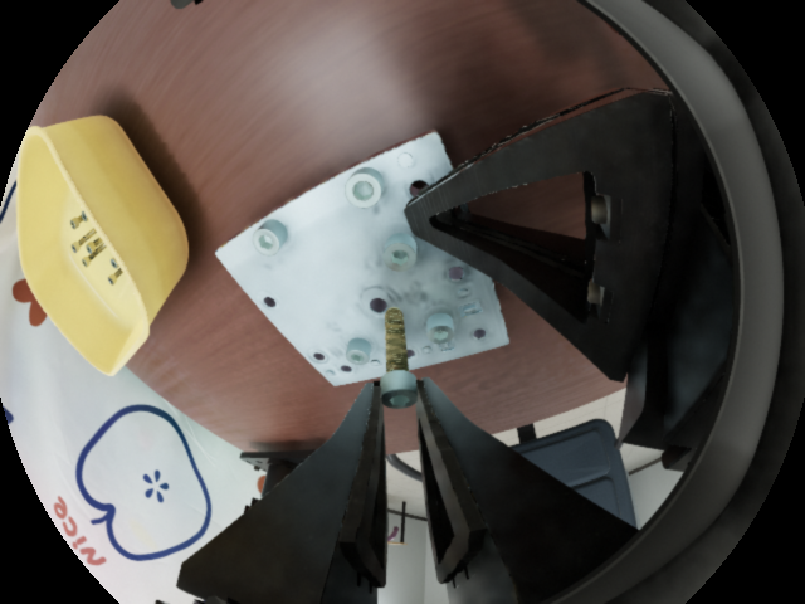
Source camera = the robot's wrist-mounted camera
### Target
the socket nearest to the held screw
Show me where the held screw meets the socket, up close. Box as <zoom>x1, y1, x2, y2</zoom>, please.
<zoom>340, 250, 470, 380</zoom>
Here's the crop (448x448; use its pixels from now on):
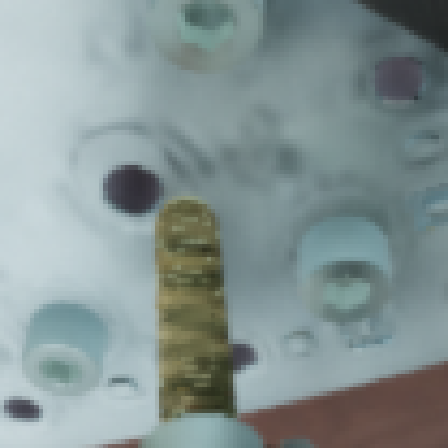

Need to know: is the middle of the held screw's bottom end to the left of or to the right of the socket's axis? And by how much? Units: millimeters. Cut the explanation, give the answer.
Right, 7.3 mm

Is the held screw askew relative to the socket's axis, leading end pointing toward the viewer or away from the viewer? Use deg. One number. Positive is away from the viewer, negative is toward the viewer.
+2

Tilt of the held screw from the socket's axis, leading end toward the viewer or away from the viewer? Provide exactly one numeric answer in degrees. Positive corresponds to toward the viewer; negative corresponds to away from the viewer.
-2

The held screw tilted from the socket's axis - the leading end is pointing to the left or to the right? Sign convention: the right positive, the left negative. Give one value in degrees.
-6

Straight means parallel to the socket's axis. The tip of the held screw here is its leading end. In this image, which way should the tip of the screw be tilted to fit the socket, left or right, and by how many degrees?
Right, 6 degrees

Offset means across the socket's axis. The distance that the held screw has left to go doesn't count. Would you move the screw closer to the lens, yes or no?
No

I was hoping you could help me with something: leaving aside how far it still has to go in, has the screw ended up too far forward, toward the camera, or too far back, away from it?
forward

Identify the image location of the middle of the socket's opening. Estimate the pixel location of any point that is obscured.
(132, 190)

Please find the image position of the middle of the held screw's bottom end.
(187, 213)

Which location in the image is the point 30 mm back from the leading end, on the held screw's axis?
(199, 405)

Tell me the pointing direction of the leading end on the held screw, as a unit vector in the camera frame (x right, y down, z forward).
[-0.06, -0.63, 0.78]

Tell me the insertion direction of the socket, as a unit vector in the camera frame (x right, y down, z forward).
[0.05, -0.64, 0.77]

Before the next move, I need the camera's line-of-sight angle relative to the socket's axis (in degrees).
41°

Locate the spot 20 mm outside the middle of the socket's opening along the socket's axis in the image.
(114, 301)

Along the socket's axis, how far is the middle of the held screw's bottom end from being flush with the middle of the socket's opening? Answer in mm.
7.7 mm

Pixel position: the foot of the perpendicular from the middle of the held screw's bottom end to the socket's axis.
(126, 230)

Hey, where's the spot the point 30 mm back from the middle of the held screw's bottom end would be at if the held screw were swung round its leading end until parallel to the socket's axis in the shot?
(167, 408)

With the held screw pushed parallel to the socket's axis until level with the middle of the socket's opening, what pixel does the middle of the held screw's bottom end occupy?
(191, 174)
